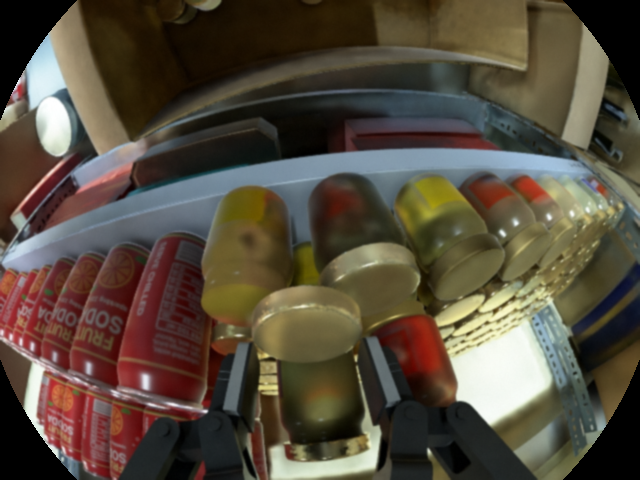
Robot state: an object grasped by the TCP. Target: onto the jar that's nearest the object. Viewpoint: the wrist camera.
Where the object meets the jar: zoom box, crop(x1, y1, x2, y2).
crop(110, 110, 480, 480)
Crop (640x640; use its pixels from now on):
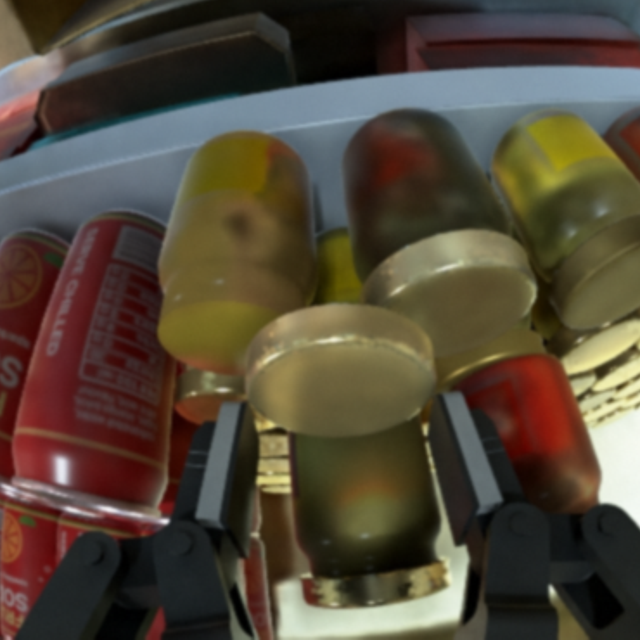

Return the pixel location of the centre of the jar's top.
(233,344)

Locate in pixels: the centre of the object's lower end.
(340,366)

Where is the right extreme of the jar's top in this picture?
(310,344)

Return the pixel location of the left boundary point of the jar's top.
(159,342)

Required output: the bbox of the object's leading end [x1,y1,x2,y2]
[245, 302, 432, 410]

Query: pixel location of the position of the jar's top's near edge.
(222,300)

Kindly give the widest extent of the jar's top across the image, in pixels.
153 px

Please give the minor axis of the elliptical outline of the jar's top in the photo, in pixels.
74 px

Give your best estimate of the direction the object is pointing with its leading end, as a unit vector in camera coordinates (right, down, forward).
[-0.08, -0.57, 0.81]

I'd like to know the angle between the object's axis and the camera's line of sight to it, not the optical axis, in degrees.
55.0°

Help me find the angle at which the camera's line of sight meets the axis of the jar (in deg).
61.9°

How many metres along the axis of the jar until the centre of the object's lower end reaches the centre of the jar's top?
0.0078 m

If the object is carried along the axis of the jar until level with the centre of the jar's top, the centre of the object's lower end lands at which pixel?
(337,341)

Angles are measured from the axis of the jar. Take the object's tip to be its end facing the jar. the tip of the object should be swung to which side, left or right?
left

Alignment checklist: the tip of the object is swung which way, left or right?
right

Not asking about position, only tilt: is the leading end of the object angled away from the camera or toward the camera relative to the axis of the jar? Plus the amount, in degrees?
Away, 9.6°

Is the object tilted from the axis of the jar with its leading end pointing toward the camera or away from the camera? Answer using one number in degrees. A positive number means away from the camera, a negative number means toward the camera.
9.6
